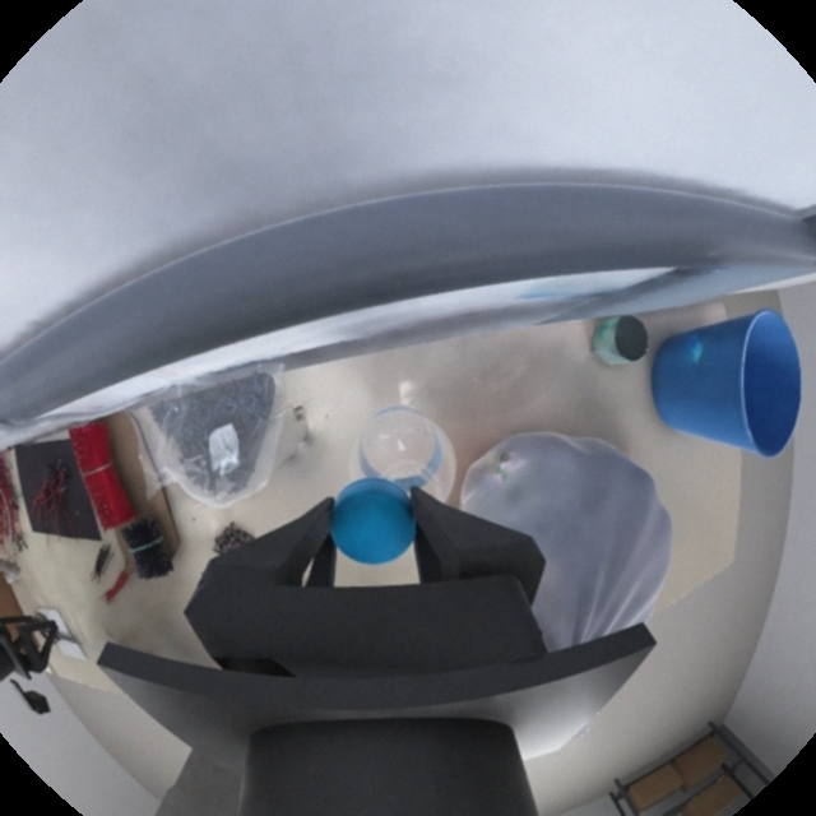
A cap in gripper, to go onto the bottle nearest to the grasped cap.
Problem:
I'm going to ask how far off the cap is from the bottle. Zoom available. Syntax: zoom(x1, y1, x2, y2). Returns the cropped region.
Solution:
zoom(260, 390, 490, 620)
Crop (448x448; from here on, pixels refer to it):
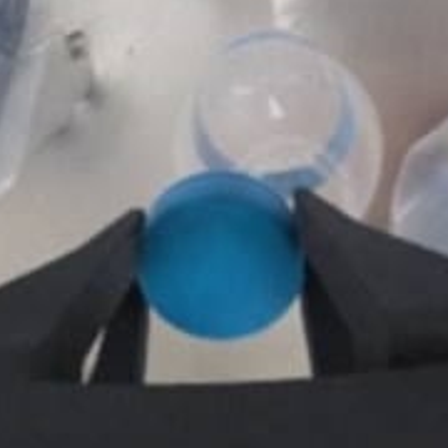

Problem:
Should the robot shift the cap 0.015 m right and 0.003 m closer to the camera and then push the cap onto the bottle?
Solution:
No. Tilt the cap's back end 5.8 deg closer to the camera, pivoting on its leading end. Then make that move, and slide it straight on.
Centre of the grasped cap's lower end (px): (221, 242)
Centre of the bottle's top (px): (292, 219)
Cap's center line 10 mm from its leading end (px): (220, 264)
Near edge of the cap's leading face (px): (217, 169)
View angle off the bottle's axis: 18.7 deg
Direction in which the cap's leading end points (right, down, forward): [-0.06, -0.16, 0.99]
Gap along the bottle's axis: 0.004 m
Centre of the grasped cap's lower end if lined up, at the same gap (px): (293, 225)
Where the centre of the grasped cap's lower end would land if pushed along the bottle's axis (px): (222, 236)
